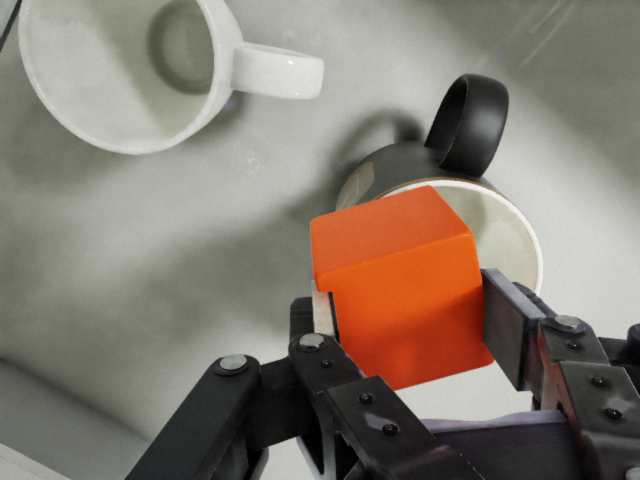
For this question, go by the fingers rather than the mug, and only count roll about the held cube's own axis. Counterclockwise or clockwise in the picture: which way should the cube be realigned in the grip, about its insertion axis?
clockwise
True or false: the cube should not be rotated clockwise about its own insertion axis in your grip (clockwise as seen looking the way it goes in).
False
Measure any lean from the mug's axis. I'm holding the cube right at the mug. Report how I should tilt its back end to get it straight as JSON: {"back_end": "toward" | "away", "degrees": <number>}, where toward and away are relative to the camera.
{"back_end": "toward", "degrees": 2}
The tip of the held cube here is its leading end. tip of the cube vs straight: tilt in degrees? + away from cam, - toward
-2°
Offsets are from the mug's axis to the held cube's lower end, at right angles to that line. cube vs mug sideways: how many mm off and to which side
16.7 mm, left
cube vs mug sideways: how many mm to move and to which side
16.7 mm, right
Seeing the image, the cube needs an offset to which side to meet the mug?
The right
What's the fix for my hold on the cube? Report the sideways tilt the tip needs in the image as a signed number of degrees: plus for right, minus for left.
5°
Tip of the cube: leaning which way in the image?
Left
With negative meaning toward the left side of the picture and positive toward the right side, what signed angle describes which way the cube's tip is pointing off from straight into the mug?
-5°
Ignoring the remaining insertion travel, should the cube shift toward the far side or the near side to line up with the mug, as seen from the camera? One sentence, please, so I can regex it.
It should shift toward the far side.
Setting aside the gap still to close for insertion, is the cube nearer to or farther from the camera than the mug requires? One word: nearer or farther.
nearer
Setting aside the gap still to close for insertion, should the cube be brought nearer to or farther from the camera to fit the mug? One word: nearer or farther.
farther
